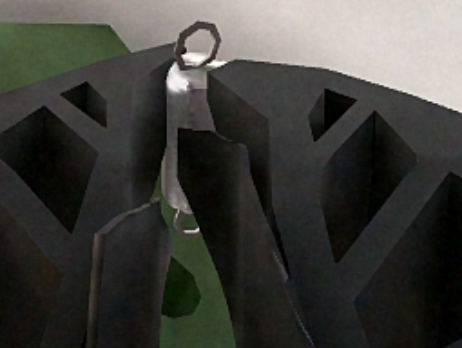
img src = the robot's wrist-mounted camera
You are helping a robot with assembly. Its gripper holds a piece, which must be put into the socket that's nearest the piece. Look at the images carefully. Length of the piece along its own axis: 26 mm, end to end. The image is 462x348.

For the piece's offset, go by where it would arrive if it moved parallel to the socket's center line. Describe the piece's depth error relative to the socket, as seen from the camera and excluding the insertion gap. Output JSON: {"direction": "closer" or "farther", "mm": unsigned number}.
{"direction": "farther", "mm": 4}

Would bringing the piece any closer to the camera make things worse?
No

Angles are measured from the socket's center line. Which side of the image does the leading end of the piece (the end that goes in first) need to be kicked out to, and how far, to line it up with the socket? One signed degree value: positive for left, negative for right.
24°

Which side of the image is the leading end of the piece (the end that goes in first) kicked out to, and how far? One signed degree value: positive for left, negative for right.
-24°

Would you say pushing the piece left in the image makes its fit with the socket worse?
No

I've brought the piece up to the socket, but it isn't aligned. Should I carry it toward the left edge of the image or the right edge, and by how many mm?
The left edge, 1 mm
